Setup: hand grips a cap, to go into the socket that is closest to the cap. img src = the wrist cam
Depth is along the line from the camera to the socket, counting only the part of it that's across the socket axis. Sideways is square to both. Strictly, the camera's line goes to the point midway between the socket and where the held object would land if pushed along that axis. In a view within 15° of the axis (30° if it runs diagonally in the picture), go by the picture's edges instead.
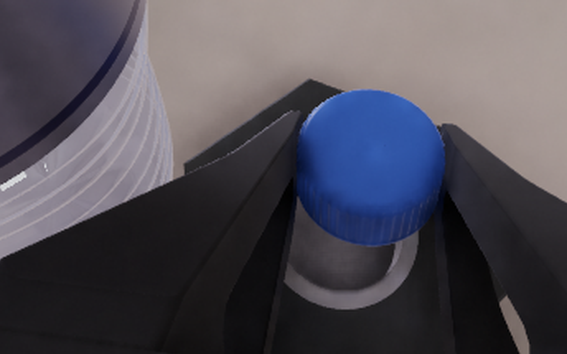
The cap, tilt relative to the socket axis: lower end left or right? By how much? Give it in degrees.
10° right
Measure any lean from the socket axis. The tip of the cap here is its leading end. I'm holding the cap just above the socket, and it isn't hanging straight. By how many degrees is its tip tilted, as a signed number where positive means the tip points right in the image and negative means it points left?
10°
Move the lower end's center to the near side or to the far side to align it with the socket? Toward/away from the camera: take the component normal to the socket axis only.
near side
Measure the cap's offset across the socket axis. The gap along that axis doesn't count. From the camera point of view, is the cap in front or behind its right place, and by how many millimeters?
Behind, 4 mm
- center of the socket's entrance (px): (340, 224)
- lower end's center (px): (366, 178)
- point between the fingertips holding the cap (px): (368, 142)
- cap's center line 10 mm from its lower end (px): (369, 153)
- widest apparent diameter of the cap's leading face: 144 px
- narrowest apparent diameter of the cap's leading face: 126 px
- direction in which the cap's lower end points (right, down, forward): [0.05, 0.63, 0.77]
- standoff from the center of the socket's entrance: 22 mm
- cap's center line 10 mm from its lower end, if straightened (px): (376, 159)
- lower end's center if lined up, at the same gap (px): (356, 193)
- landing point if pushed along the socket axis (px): (348, 210)
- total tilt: 10°
